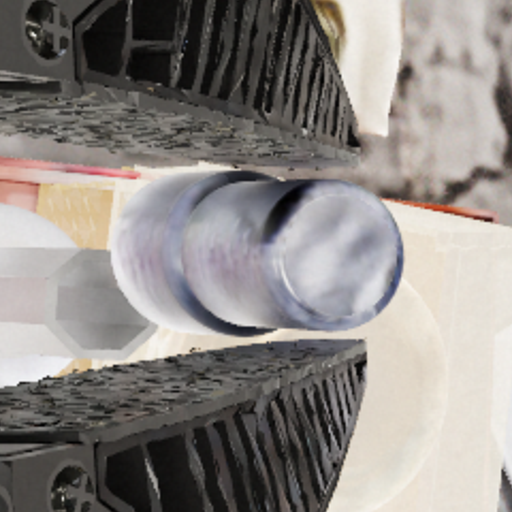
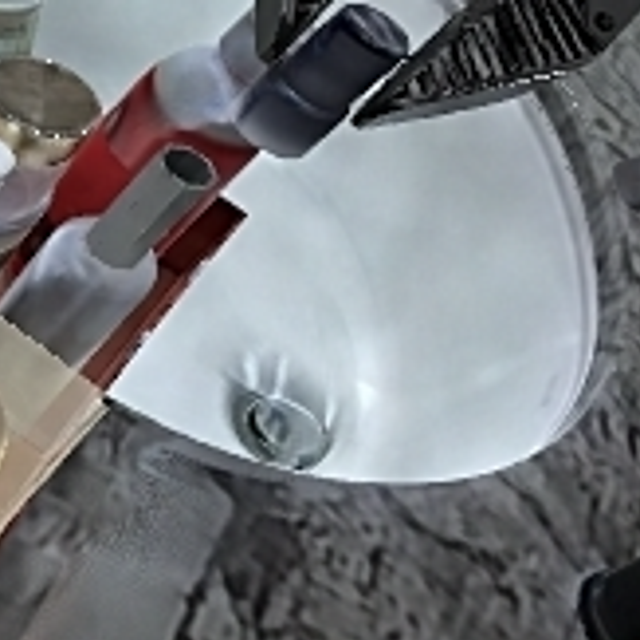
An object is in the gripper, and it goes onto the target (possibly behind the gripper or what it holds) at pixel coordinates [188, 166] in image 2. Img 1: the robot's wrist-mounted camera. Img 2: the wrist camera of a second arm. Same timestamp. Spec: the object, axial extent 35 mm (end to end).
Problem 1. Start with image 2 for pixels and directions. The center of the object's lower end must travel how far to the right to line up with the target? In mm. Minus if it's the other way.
-7.3
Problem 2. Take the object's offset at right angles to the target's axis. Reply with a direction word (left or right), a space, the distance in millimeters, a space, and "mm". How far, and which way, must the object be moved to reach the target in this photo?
left 7.3 mm
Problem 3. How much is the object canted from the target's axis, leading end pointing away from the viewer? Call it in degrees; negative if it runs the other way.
-1
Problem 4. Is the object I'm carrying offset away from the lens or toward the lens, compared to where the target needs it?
It's offset toward the lens.
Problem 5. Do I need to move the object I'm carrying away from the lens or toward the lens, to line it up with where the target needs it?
I need to move it away from the lens.
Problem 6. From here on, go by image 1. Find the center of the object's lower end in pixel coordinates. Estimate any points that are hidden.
(194, 253)
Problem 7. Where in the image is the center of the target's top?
(104, 304)
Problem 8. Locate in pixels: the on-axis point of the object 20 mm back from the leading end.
(274, 254)
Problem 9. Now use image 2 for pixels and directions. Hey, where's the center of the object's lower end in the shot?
(269, 127)
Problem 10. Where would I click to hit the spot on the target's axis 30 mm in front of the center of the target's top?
(270, 84)
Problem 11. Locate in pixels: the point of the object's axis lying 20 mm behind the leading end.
(330, 71)
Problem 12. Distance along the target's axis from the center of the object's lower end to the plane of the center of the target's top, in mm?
21.7 mm
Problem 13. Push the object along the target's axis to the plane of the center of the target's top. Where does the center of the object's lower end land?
(210, 186)
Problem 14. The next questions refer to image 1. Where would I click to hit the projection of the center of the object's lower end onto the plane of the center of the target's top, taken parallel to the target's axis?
(115, 252)
